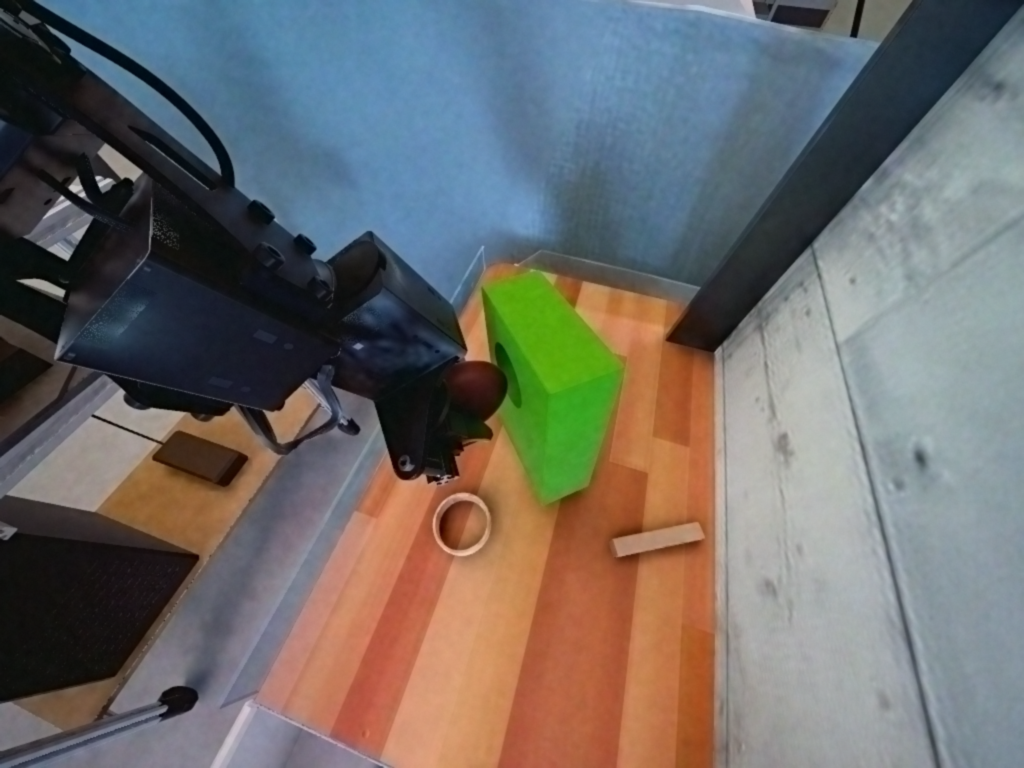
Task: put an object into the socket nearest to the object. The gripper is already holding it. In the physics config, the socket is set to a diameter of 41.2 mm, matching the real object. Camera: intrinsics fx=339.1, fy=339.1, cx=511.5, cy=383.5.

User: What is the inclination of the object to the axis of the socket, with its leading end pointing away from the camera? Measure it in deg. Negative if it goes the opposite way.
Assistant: -16.4

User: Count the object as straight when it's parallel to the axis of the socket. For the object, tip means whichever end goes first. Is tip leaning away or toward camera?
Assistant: toward

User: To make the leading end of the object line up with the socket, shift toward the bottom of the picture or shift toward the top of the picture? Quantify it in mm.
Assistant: Down, 1.1 mm

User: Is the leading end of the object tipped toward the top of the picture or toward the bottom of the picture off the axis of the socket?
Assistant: Up

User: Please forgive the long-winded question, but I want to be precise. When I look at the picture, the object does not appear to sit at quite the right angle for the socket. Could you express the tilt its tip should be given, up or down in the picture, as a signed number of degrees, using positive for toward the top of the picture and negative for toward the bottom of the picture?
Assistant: -8.8°

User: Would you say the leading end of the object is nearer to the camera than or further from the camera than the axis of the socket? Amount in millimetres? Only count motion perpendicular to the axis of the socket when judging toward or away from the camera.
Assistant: Unclear from this view: probably between 19.0 mm nearer and 7.0 mm nearer. I'd look again from closer, or from another side.

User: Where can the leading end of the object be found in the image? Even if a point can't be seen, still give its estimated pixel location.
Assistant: [505, 374]

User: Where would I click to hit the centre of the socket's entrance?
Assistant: [507, 375]

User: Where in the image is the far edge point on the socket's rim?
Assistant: [501, 377]

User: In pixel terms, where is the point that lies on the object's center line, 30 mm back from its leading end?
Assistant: [458, 398]

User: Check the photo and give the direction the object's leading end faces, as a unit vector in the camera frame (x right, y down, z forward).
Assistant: [0.89, -0.46, -0.07]

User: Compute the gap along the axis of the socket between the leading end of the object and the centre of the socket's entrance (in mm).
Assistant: 3.1 mm

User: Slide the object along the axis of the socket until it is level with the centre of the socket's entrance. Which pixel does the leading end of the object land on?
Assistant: [510, 372]
